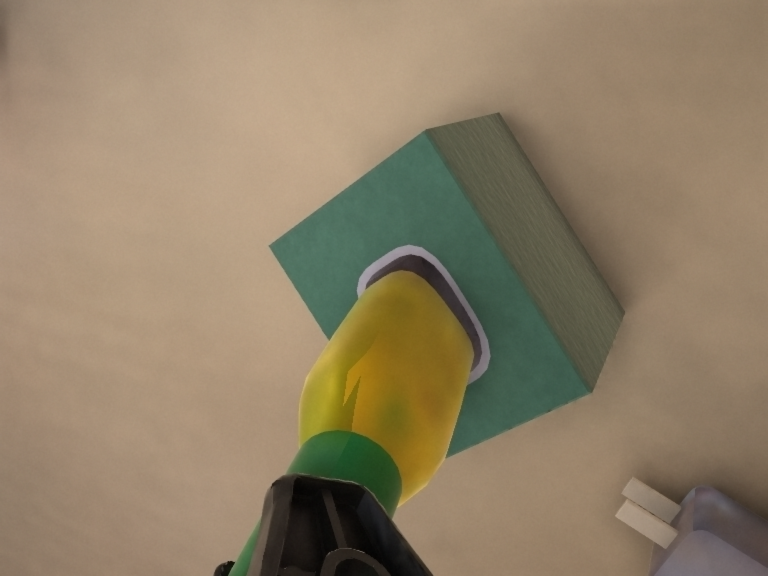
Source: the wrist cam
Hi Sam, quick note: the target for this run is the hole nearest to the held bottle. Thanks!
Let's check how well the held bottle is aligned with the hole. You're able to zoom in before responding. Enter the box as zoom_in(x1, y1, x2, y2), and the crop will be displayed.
zoom_in(200, 180, 590, 570)
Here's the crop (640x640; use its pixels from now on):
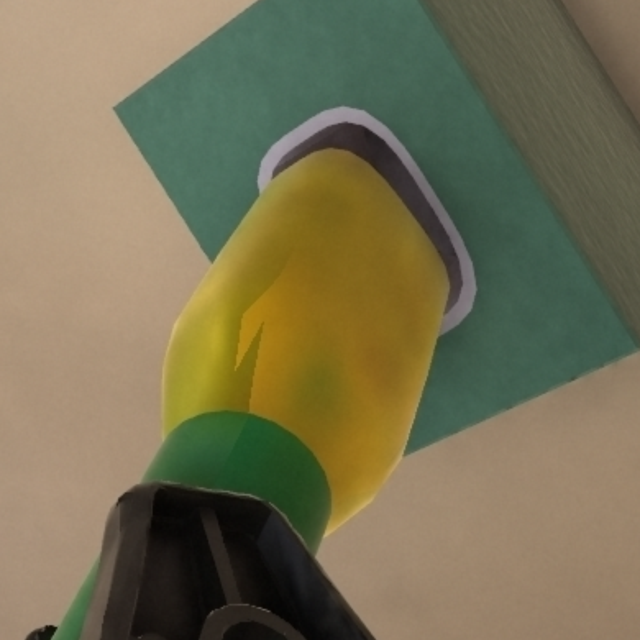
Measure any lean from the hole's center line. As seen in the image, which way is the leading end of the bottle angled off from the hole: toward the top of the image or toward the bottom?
top
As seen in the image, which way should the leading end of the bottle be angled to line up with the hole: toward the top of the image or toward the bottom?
bottom
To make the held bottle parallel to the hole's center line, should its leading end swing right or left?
right
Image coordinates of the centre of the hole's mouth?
(363, 234)
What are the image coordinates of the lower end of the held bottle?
(356, 241)
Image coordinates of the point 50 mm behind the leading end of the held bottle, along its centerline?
(260, 454)
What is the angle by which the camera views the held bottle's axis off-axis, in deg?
28°
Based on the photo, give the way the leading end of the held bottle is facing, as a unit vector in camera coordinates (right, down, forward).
[0.24, -0.39, 0.89]
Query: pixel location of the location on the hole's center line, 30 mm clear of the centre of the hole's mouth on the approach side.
(273, 311)
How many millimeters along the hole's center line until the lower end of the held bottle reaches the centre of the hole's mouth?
4.3 mm
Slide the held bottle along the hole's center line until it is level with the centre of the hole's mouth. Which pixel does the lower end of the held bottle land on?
(367, 232)
